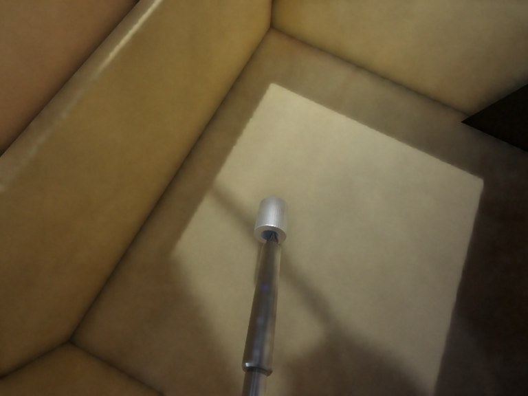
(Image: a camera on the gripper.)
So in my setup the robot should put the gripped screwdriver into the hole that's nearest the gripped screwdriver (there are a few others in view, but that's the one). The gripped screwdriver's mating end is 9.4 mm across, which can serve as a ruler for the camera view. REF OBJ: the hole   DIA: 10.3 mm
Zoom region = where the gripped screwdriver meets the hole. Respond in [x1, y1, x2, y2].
[250, 210, 350, 310]
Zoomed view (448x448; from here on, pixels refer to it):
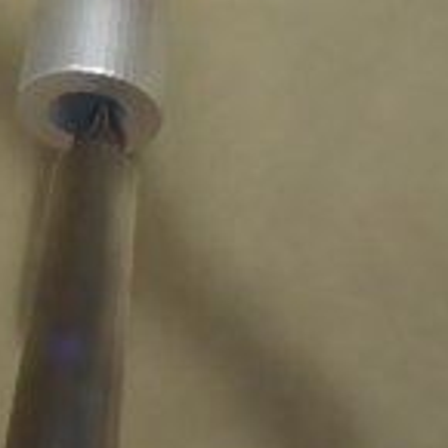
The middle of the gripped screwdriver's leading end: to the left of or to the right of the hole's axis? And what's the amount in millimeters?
2 mm right
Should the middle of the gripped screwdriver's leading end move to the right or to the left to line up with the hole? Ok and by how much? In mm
2 mm left
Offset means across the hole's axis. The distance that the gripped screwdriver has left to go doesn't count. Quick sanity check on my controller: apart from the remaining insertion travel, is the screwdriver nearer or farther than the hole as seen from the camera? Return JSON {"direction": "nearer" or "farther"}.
{"direction": "nearer"}
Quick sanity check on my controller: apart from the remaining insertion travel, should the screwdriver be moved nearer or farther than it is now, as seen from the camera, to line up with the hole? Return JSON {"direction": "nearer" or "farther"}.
{"direction": "farther"}
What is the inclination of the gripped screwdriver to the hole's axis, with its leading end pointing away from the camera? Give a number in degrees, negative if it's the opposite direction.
11
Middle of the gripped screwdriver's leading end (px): [104, 101]
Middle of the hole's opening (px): [88, 116]
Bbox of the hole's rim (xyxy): [47, 91, 128, 139]
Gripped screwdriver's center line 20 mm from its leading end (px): [88, 235]
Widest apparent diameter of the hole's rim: 82 px
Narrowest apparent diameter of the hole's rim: 47 px
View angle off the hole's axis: 55°
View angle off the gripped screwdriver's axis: 44°
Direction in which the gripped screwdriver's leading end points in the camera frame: [0.13, -0.55, 0.83]
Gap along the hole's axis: 0 mm
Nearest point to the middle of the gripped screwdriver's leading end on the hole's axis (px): [87, 117]
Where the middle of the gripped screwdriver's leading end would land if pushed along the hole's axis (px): [104, 100]
